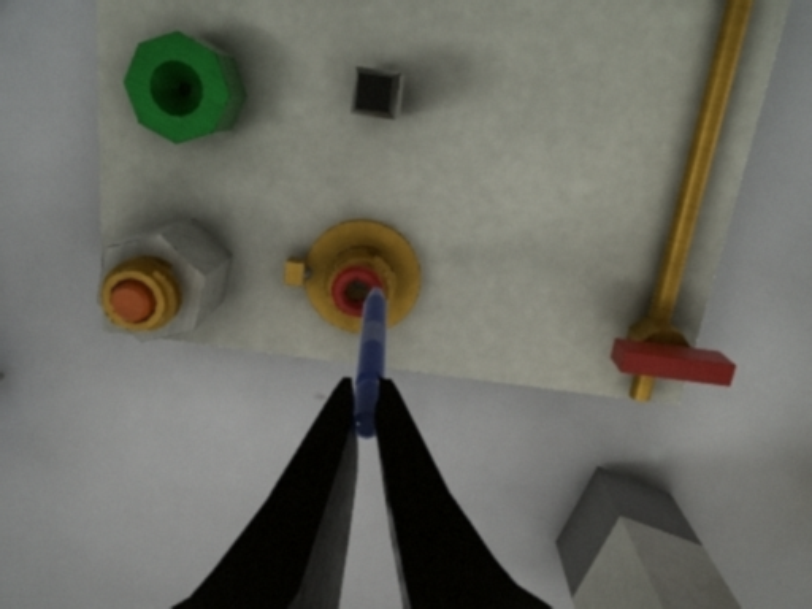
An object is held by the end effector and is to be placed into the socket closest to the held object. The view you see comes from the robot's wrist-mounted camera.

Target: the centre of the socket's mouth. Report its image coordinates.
[356, 293]

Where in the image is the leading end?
[376, 291]

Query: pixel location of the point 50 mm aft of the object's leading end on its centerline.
[371, 367]

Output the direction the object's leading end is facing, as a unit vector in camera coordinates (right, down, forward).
[-0.01, -0.44, 0.90]

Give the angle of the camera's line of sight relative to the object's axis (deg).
25 degrees

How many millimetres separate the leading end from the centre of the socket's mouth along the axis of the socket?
1.4 mm

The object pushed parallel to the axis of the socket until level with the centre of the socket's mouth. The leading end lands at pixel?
[376, 290]

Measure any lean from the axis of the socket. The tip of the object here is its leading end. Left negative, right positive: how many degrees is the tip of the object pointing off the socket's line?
-5°

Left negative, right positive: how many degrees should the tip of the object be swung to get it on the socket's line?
5°

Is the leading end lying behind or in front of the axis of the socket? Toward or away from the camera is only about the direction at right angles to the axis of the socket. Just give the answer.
in front

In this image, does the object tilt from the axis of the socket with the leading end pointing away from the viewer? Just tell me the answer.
no
